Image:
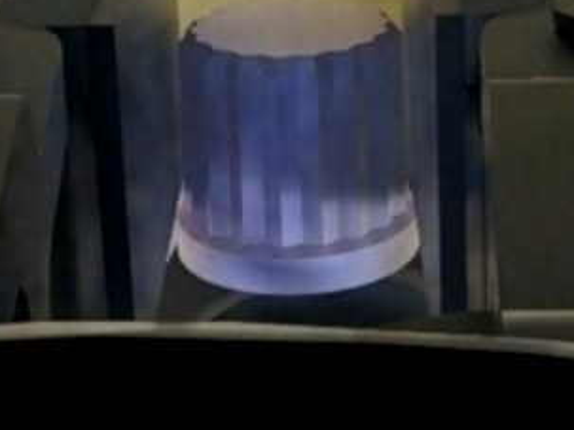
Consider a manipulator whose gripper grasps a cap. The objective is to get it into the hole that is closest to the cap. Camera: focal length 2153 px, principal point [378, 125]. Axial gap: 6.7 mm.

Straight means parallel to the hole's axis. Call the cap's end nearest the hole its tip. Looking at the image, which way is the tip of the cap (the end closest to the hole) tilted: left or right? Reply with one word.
left
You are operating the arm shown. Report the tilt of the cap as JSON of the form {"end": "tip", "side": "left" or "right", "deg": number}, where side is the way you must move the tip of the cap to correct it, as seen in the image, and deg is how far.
{"end": "tip", "side": "right", "deg": 9}
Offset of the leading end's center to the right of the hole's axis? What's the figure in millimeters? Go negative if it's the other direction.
+0.5
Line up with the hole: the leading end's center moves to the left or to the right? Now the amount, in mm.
0.5 mm left
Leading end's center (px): [299, 243]
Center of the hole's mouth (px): [310, 331]
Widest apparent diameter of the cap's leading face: 240 px
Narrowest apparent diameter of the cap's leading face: 97 px
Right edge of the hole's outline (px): [432, 304]
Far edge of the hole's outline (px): [299, 280]
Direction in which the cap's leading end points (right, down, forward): [0.02, 0.93, 0.35]
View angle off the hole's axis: 64°
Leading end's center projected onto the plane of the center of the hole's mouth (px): [317, 327]
